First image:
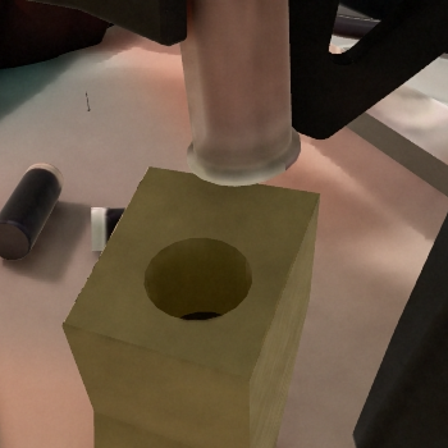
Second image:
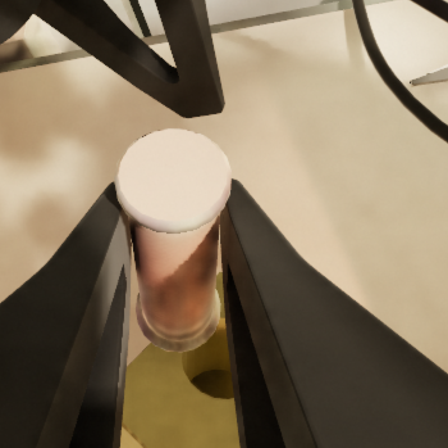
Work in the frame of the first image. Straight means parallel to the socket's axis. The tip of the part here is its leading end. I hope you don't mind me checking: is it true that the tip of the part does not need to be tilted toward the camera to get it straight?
Yes
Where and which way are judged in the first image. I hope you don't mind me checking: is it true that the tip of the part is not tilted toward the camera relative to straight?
No
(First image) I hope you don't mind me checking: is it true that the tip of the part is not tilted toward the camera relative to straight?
No
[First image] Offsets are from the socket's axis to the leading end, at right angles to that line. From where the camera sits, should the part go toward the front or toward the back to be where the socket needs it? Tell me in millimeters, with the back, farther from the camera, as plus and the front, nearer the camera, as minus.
-6.5 mm
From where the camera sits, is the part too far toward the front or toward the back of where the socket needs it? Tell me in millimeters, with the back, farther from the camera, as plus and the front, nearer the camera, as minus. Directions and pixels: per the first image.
+6.5 mm
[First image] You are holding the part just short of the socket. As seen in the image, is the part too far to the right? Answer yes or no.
Yes
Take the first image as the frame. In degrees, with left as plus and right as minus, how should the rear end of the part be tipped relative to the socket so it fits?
-2°
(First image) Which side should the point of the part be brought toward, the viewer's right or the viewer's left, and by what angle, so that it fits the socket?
The viewer's left, 2°
